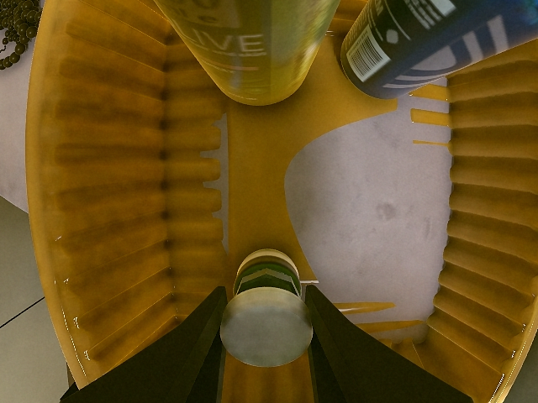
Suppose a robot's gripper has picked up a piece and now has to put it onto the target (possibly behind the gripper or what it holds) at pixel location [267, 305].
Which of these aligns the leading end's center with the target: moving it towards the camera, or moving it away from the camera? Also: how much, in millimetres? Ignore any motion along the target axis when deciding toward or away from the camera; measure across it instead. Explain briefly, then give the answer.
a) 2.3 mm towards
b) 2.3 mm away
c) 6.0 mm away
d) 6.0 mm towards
Leading end at (266, 322), target at (267, 305)
Gap along the axis ≈ 9.7 mm
Pushed straight on, it lands at (266, 310)
Its miss has a component of 4.9 px away from the camera
Scale that way ≈ 2.15 px/mm
Offset = 4.9 / 2.15 = 2.3 mm
=> a
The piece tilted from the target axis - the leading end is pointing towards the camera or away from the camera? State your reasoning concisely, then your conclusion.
Leading end at (266, 322)
10 mm back along its center line: (266, 340)
If it were straight, that would be at (266, 337)
The difference has a component of 3.5 px away from the camera
At about 2.32 px/mm, that's 3.5 / 2.32 = 1.5 mm
Its back end leans asin(1.5 / 10) = 9° that way, so its leading end points towards the camera
=> Towards
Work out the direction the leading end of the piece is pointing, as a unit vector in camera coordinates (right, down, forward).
[0.00, -0.27, 0.96]
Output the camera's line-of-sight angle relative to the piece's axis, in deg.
40°
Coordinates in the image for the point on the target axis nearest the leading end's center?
(267, 317)
